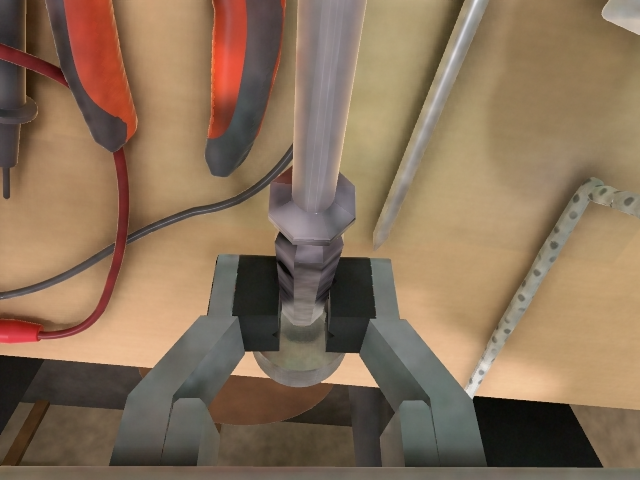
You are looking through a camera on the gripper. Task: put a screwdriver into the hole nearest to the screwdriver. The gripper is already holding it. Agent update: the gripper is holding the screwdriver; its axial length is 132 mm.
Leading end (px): (302, 310)
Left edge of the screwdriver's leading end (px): (285, 308)
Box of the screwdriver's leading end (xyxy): [285, 293, 318, 327]
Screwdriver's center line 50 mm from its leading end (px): (307, 254)
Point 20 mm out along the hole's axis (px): (304, 289)
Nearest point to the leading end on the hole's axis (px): (302, 311)
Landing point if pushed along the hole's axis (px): (301, 313)
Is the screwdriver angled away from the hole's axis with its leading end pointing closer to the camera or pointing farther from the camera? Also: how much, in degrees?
Farther, 8°
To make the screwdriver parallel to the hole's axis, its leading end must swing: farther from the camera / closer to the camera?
Closer
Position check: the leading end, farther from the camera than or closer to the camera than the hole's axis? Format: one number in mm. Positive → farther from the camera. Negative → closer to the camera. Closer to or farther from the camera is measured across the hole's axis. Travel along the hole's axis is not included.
0
